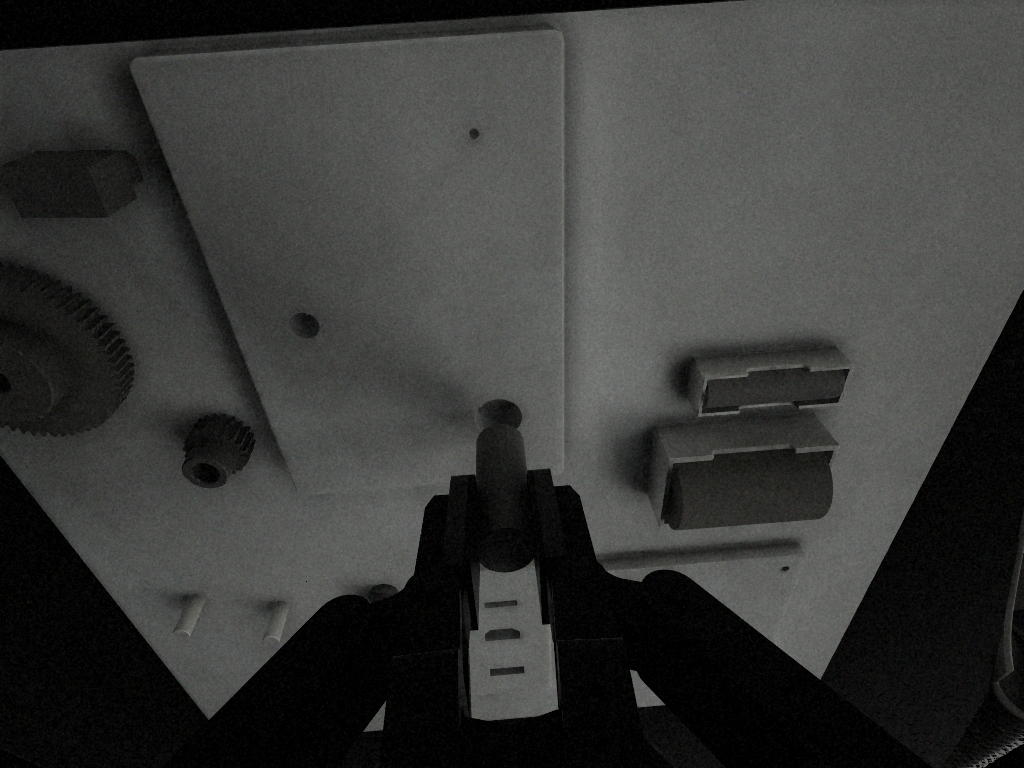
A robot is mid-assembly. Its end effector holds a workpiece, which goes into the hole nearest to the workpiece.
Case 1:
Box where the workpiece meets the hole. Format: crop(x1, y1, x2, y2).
crop(400, 370, 690, 660)
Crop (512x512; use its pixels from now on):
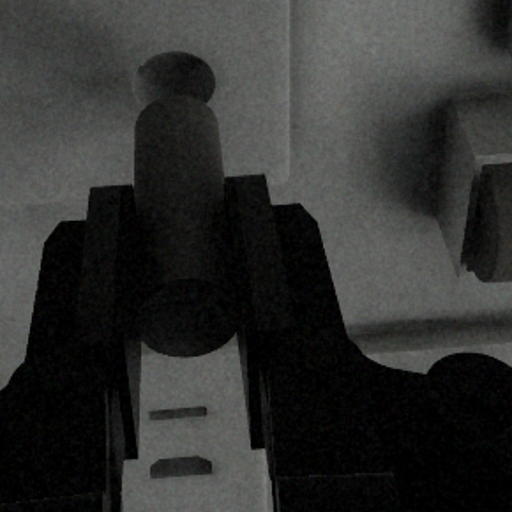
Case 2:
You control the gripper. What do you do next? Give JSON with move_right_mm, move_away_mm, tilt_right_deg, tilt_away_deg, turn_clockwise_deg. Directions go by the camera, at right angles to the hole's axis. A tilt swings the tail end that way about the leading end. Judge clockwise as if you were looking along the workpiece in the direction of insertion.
{"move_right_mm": 0.0, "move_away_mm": 1.8, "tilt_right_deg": 0, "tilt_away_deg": 6, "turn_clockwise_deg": 0}
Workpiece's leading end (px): [176, 128]
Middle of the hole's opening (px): [173, 85]
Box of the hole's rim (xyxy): [132, 52, 214, 116]
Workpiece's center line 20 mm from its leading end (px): [180, 195]
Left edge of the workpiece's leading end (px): [134, 131]
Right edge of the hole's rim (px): [215, 82]
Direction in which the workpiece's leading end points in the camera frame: [-0.05, -0.49, 0.87]
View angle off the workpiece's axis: 35 deg
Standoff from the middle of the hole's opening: 15.6 mm
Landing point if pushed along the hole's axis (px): [173, 78]
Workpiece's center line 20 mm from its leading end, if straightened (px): [181, 205]
